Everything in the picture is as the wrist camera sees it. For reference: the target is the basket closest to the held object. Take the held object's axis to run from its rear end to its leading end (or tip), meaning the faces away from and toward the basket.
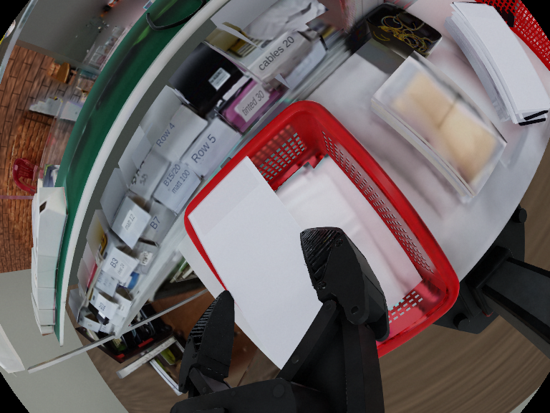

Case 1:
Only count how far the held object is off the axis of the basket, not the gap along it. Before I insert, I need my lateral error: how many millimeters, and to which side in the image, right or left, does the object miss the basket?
39.1 mm, left
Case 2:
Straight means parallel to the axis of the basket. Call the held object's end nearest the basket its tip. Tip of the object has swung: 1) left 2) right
2
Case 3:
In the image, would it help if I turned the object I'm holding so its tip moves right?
No
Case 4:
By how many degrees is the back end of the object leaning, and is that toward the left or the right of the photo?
5°, toward the left.
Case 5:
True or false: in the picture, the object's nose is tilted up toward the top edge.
False
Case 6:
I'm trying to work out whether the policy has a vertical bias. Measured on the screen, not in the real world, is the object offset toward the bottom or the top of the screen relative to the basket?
Bottom
